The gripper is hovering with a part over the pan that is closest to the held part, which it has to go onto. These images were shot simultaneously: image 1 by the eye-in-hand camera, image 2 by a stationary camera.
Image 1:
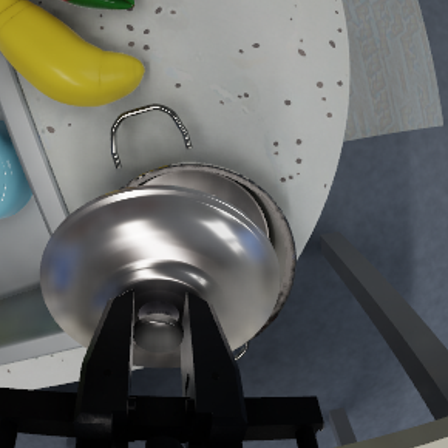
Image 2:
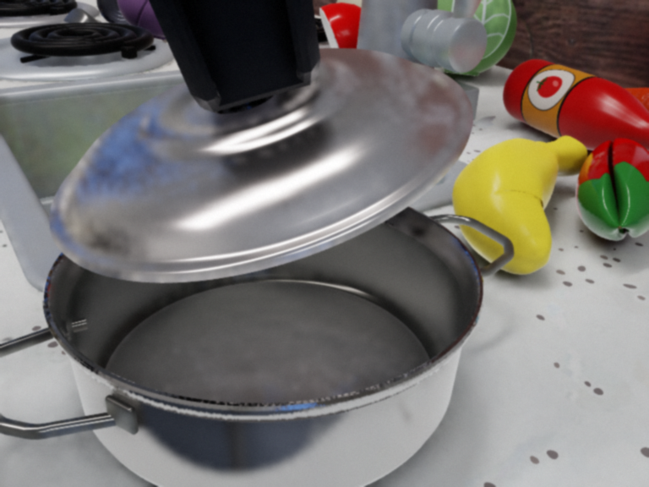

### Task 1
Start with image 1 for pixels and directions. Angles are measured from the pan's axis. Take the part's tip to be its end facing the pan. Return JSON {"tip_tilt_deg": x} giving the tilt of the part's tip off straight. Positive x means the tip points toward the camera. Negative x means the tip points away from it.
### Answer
{"tip_tilt_deg": 16}
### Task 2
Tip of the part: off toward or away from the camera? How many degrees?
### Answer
Toward, 16°
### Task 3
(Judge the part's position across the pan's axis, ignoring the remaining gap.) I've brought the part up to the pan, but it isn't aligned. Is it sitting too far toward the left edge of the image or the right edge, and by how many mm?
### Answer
The left edge, 12.6 mm
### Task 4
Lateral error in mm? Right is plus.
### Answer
-12.6 mm
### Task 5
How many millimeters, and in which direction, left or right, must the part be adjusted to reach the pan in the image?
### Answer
12.6 mm, right
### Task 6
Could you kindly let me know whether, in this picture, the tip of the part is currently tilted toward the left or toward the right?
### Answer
The tip is tilted toward the left.
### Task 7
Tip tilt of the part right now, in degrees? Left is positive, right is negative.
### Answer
+4°
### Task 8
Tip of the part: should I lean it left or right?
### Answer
Right.
